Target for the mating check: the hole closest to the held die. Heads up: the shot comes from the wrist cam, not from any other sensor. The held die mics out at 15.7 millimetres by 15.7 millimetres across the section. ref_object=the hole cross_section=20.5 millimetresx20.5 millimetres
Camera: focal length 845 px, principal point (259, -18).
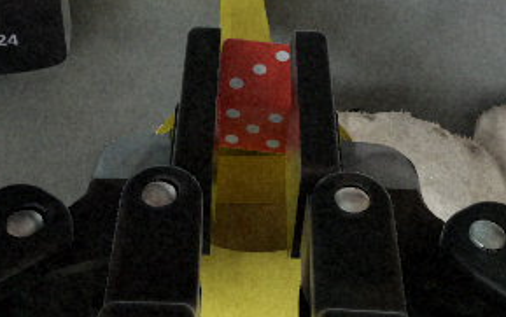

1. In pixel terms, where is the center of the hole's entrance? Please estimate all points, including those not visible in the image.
(254, 162)
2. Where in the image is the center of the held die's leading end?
(255, 120)
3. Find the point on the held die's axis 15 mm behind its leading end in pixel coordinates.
(259, 71)
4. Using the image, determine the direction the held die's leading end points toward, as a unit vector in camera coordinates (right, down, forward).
[-0.05, 0.72, 0.69]
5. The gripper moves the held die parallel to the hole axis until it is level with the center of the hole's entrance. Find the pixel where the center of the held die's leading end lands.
(253, 153)
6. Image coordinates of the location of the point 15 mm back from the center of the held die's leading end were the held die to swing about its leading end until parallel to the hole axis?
(259, 63)
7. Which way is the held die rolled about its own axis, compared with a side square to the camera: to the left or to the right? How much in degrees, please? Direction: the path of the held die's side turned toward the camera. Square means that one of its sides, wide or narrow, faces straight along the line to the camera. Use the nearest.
left, 3°
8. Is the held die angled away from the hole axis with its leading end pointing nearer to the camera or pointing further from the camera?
further
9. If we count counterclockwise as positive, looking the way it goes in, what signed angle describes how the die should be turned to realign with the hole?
9°
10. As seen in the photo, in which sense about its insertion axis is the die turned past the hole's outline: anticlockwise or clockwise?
clockwise
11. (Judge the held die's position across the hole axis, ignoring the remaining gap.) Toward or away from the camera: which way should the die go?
Toward the camera
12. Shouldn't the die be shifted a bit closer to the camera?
Yes
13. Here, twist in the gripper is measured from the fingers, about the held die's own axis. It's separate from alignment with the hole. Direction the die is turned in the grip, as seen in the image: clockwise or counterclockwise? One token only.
clockwise
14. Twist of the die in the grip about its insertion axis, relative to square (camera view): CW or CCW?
CW
